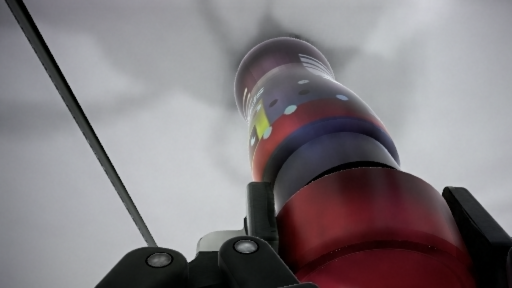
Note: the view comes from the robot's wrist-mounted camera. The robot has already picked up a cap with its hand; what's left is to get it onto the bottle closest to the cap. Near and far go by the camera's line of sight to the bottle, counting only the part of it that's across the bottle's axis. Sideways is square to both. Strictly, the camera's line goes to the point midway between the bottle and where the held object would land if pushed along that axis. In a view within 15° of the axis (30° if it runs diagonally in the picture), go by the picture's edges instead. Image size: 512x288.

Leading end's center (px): [359, 239]
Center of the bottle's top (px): [351, 220]
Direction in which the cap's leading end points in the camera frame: [0.02, -0.54, 0.84]
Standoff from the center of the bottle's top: 10 mm
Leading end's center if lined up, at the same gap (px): [361, 240]

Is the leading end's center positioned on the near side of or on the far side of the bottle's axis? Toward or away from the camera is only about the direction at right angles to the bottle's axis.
Near side

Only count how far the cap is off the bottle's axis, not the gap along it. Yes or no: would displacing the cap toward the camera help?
No

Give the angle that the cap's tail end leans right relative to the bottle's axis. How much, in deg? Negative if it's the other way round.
-11.1

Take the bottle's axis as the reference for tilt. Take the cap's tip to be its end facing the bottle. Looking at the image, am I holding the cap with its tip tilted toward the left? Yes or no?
No
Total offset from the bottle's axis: 1 mm
